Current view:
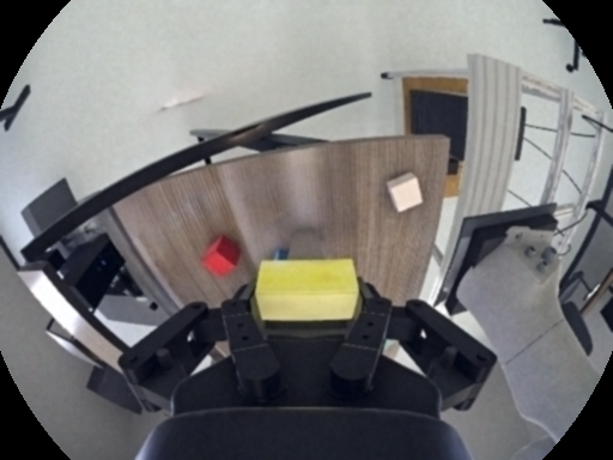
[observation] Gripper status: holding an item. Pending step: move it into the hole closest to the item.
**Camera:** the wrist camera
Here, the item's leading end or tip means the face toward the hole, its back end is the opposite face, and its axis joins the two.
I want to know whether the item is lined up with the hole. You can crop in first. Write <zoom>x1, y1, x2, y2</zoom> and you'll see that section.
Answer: <zoom>230, 230, 410, 410</zoom>
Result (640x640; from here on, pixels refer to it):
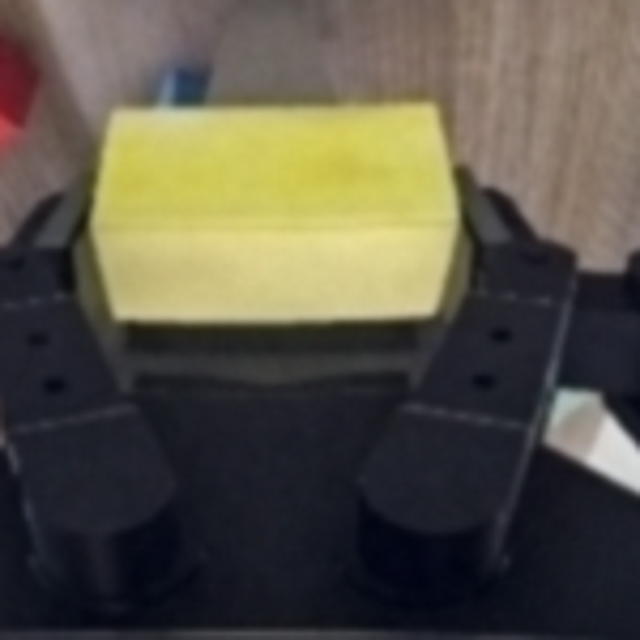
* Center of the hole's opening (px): (272, 284)
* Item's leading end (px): (273, 264)
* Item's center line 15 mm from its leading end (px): (272, 215)
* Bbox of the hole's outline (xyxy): [107, 219, 438, 350]
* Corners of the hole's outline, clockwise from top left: (126, 219), (417, 219), (438, 350), (107, 350)
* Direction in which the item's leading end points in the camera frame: [0.02, 0.82, 0.57]
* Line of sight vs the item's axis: 36.8°
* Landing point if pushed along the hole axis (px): (273, 292)
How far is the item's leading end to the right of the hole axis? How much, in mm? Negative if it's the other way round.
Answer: 0.2
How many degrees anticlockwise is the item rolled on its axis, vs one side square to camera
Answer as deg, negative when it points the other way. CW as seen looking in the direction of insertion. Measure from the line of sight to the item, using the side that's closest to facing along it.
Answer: -1.5
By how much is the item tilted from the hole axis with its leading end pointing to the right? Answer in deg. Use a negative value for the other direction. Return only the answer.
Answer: 1.8
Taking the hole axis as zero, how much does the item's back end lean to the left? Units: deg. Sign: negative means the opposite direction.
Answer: 1.8
